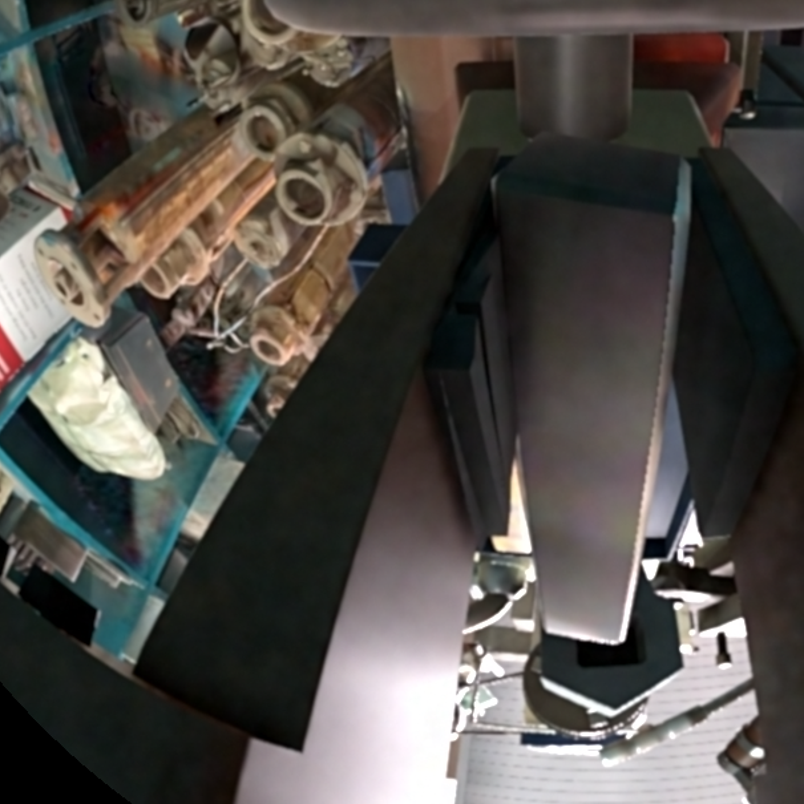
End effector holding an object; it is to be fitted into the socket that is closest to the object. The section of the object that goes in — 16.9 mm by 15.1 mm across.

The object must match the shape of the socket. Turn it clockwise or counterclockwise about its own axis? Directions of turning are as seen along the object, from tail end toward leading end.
Counterclockwise
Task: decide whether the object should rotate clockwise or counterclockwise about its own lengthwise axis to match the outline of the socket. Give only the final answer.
Counterclockwise
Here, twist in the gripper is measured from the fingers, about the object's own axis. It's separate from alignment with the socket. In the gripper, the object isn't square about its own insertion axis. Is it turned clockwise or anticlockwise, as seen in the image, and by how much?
clockwise, 10.9°
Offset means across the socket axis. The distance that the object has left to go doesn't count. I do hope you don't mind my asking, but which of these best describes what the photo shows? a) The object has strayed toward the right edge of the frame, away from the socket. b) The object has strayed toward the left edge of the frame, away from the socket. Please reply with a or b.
b
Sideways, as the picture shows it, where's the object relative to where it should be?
Too far left
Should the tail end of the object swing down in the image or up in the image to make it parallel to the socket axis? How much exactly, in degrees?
7.3° down
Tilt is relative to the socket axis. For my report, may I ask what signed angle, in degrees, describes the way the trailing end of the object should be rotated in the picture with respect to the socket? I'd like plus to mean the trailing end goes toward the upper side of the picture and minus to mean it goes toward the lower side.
-7.3°
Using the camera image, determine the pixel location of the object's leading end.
(588, 610)
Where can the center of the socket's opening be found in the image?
(610, 639)
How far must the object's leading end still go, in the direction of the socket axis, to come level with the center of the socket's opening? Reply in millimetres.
Hard to tell from nearly end-on: about 23 to 40 mm. A look from the side would settle it.
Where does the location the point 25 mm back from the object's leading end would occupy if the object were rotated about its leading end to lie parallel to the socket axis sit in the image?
(591, 575)
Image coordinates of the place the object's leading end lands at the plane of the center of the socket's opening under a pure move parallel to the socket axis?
(586, 639)
